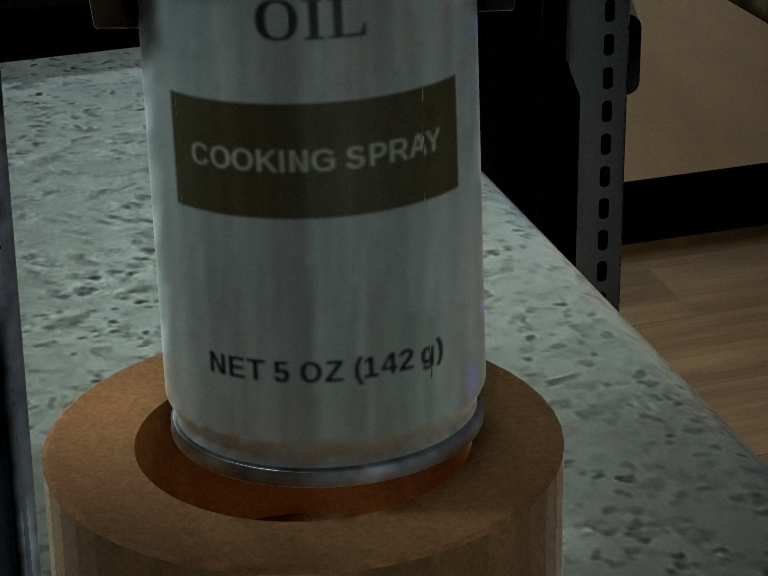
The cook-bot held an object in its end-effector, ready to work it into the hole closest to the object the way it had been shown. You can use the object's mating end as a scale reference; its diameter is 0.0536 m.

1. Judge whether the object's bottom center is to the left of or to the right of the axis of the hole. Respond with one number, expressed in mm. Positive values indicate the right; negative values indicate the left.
4.2

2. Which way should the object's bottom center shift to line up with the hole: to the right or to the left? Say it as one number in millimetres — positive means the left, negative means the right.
4.2

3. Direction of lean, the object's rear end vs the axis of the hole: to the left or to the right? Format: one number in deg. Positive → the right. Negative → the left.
-1

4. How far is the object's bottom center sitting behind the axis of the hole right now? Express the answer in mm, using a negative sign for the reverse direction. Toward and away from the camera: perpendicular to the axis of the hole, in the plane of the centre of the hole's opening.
0.9

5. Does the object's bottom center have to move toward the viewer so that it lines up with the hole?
yes

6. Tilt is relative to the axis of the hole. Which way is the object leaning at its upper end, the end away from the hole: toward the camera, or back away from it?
Back away from it

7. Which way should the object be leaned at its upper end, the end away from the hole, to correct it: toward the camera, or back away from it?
Toward the camera
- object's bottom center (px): (327, 422)
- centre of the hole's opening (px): (303, 437)
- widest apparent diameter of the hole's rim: 338 px
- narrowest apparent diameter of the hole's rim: 157 px
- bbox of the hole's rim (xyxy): [134, 363, 472, 521]
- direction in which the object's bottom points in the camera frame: [0.04, 0.93, 0.36]
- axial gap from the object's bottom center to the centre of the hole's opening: 2.4 mm
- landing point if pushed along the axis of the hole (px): (328, 434)
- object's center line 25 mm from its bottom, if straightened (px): (323, 286)
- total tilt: 4°
